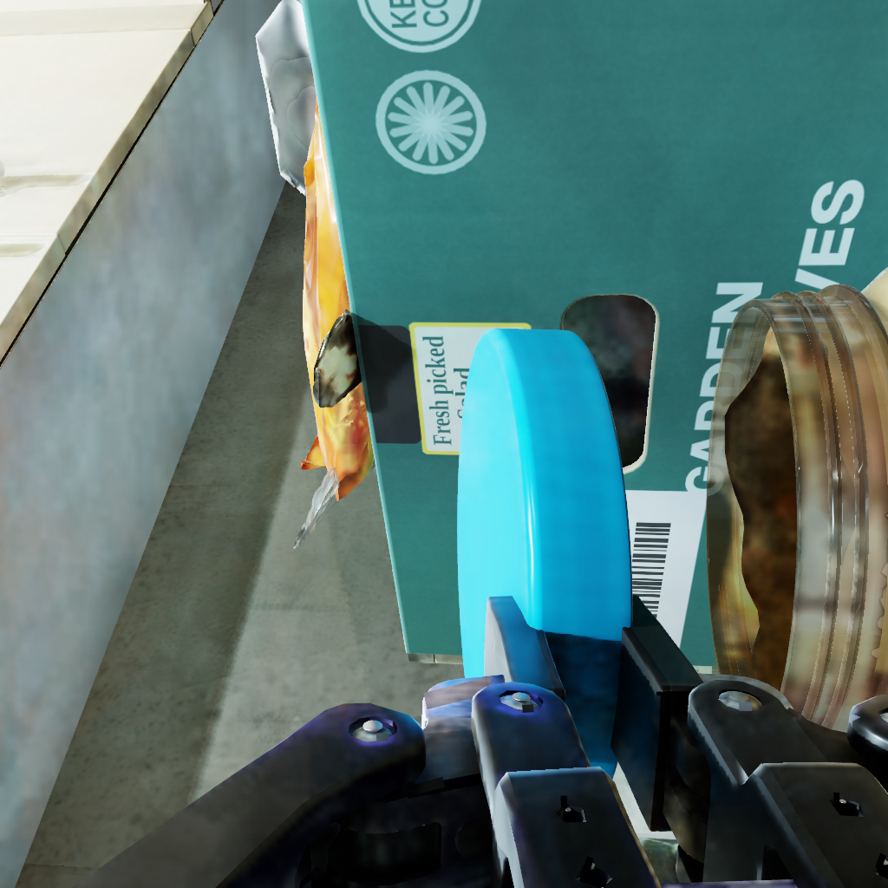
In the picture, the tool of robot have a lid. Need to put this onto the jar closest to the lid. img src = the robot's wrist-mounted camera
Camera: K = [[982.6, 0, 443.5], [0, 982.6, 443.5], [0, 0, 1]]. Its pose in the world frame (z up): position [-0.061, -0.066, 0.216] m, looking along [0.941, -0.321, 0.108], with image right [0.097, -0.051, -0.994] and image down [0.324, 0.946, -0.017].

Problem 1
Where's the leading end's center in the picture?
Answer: (563, 564)
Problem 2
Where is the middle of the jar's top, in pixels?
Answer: (741, 519)
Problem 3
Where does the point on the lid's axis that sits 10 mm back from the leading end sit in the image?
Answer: (514, 565)
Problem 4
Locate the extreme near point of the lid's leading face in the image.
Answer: (632, 571)
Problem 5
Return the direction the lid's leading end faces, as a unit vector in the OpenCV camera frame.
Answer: [0.99, -0.01, 0.10]
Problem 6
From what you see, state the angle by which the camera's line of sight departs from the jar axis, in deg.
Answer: 79
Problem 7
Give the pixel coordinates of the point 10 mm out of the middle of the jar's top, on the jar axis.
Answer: (688, 518)
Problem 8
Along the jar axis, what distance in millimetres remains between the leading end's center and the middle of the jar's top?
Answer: 33.5 mm
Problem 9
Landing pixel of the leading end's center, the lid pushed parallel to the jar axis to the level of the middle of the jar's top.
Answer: (734, 569)
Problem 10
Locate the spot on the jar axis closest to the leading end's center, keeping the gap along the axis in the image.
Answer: (565, 515)
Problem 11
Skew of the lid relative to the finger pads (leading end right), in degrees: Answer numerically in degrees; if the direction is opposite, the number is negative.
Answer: +88
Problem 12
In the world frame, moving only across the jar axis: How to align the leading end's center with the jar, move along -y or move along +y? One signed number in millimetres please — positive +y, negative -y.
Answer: -7.7
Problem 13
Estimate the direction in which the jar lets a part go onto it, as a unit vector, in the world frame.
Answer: [0.00, 0.00, -1.00]
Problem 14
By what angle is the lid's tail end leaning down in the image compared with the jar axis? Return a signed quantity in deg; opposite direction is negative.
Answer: +3
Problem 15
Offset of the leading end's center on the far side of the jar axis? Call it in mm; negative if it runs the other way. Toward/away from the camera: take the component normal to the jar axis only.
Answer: +7.3
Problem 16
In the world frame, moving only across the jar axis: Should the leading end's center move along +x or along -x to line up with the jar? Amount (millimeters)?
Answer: 9.4 mm -x
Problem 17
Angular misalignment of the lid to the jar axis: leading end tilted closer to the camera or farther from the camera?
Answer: Farther
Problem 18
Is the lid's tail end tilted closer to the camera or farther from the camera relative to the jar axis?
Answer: Closer
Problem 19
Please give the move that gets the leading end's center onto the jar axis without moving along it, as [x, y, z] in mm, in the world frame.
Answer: [-9.4, -7.7, 0.0]
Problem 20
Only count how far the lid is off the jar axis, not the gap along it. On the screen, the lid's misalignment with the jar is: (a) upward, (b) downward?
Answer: (b) downward
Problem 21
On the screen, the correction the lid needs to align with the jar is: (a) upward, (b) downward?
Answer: (a) upward
